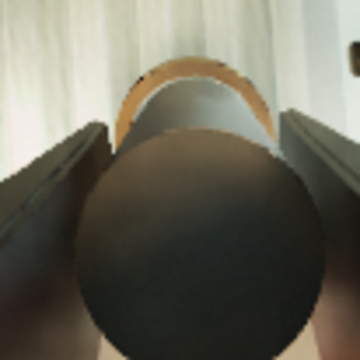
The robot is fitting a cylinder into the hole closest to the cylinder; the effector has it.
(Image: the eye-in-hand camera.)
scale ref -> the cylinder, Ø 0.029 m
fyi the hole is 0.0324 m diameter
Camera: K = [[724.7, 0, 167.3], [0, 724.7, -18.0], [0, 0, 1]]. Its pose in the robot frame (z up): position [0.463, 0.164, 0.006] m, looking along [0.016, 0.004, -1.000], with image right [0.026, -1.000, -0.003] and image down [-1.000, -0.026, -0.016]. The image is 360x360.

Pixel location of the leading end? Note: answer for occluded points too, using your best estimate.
(195, 139)
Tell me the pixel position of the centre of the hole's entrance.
(194, 142)
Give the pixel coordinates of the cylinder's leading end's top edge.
(195, 77)
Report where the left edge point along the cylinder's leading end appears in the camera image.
(134, 139)
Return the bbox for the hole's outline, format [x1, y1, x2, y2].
[129, 76, 259, 207]
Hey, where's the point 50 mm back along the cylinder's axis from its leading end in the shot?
(197, 183)
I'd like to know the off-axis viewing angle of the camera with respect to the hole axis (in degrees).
12°
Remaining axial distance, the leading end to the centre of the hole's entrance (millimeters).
Can't tell exactly from nearly end-on: about 5 to 25 mm. A side view would help.
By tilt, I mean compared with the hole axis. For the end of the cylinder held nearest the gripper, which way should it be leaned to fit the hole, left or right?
right
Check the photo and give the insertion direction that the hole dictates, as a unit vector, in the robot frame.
[0.00, 0.00, -1.00]
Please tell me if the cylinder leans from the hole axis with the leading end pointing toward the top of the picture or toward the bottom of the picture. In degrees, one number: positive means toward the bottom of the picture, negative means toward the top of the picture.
3
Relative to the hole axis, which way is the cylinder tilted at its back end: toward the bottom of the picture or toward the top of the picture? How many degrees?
Up, 3°
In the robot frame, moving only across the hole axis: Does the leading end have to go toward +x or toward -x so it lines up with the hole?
-x
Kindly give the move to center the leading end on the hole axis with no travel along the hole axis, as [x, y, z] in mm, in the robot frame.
[-2.5, -0.1, 0.0]
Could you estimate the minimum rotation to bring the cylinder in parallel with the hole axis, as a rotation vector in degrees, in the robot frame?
[2, -3, 0]
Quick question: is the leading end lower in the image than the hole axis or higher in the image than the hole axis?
Higher
